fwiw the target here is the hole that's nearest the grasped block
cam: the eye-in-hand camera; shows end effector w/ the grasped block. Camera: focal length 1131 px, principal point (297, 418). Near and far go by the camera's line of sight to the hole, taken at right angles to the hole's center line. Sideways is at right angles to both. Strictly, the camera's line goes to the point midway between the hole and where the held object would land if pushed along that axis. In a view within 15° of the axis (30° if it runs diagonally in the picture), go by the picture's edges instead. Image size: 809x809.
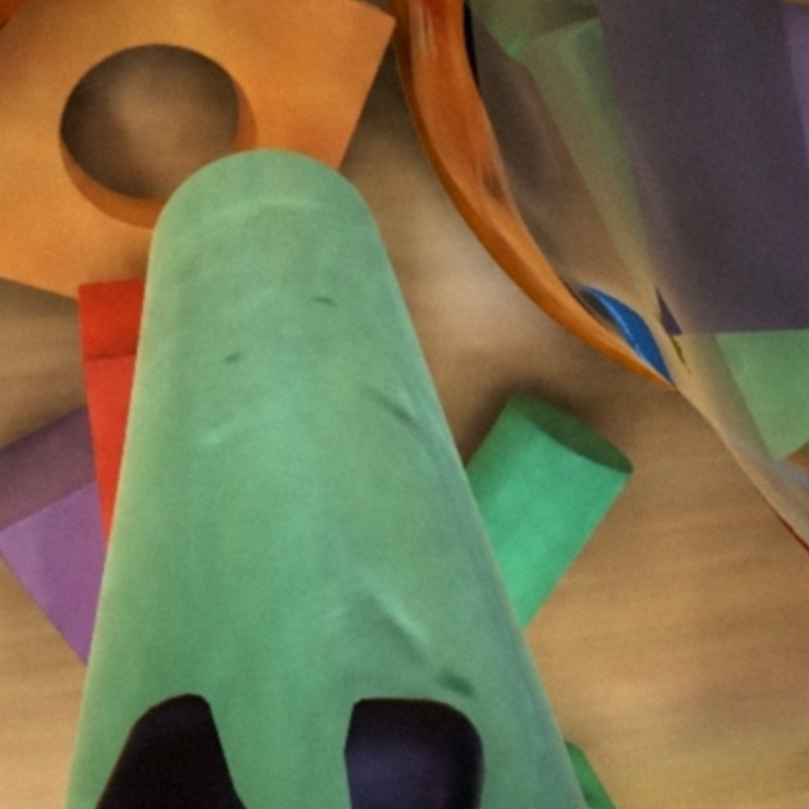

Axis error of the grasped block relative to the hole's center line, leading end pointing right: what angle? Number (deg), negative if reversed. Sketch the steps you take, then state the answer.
Leading end at (265, 260)
50 mm back along its center line: (282, 411)
If it were straight, that would be at (339, 401)
The difference has a component of 55.8 px left
At about 8.13 px/mm, that's 55.8 / 8.13 = 6.9 mm
Its back end leans asin(6.9 / 50) = 8° that way, so its leading end points right
=> 8
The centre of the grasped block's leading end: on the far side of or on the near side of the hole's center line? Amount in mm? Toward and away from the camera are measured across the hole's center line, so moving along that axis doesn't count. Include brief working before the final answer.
Leading end at (265, 260), hole at (159, 142)
Gap along the axis ≈ 56.3 mm
Pushed straight in, it lands at (215, 165)
Its miss has a component of 44.2 px to the far side
Scale that way ≈ 4.9 px/mm
Offset = 44.2 / 4.9 = 9.0 mm
=> far side, 9.0 mm
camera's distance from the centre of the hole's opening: 23.5 cm
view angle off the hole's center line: 15°
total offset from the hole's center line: 12.2 mm
